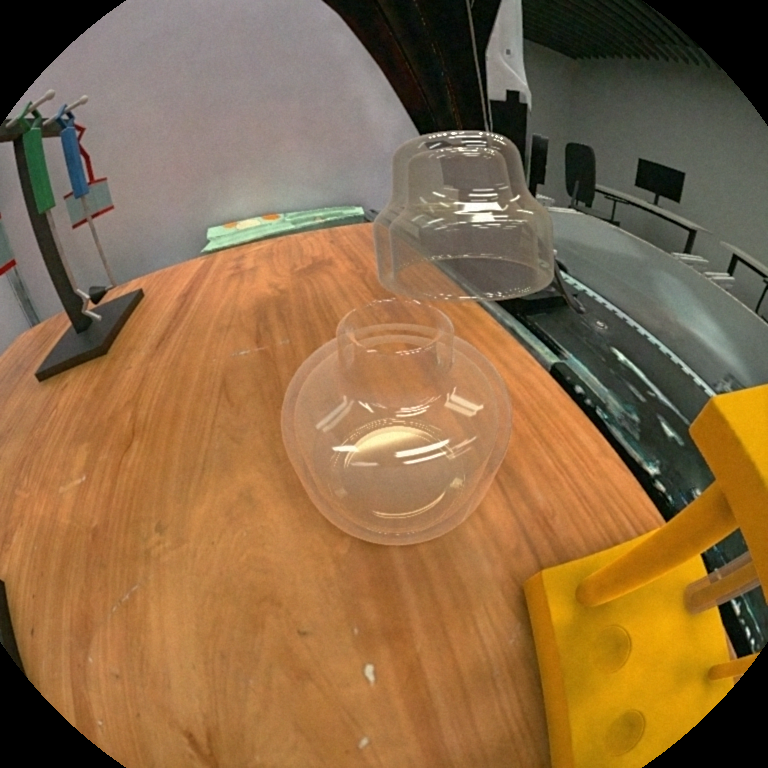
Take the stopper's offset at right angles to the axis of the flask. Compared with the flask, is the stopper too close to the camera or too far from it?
Too close
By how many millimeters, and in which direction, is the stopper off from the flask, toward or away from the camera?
3 mm toward the camera
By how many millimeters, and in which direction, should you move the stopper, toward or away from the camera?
3 mm away from the camera
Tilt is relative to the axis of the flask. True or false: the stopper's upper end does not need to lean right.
false
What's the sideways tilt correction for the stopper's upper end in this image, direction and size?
Right, 7°
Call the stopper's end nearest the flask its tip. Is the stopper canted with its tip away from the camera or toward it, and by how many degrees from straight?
Tip toward the camera, 8°
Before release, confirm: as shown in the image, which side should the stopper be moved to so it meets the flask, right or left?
Left
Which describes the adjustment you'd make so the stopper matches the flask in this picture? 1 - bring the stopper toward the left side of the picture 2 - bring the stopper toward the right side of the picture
1
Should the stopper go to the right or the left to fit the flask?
It should go to the left.
